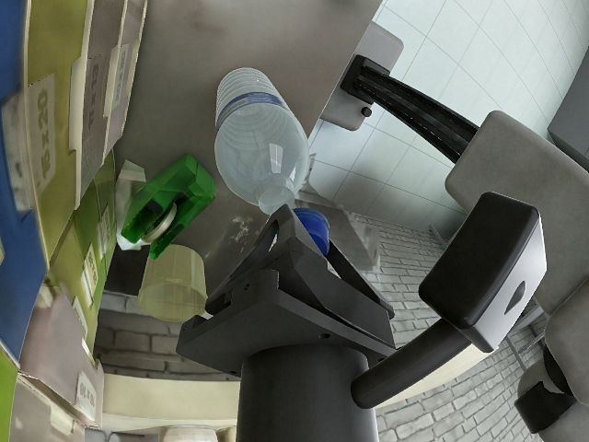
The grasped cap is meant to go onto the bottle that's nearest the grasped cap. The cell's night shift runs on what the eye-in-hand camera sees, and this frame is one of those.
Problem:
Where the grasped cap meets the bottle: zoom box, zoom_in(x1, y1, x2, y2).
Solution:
zoom_in(230, 160, 340, 270)
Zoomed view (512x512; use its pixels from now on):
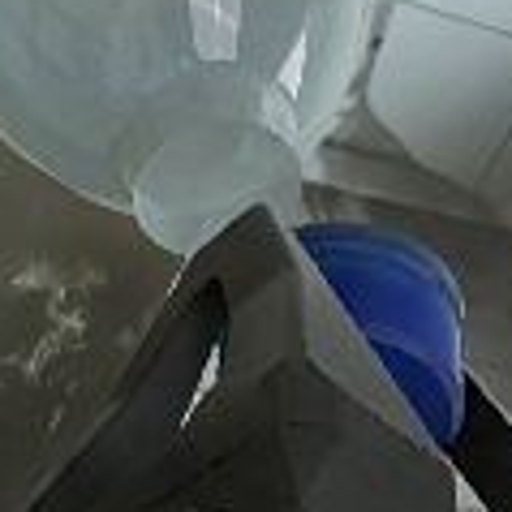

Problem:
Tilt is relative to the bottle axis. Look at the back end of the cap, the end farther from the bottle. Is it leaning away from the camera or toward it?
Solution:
Toward it

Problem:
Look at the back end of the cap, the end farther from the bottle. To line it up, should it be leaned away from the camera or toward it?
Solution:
Away
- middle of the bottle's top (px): [218, 192]

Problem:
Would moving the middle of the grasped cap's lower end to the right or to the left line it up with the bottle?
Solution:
left
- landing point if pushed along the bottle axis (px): [303, 220]
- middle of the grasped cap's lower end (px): [340, 318]

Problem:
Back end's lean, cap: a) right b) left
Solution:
b

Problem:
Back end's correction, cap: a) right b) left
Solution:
a
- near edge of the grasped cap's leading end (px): [313, 222]

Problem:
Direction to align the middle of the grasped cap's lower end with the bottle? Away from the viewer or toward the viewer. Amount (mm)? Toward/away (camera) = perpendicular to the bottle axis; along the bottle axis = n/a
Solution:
11 mm toward
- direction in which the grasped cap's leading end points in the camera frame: [0.04, -0.65, 0.76]
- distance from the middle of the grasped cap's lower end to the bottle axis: 15 mm
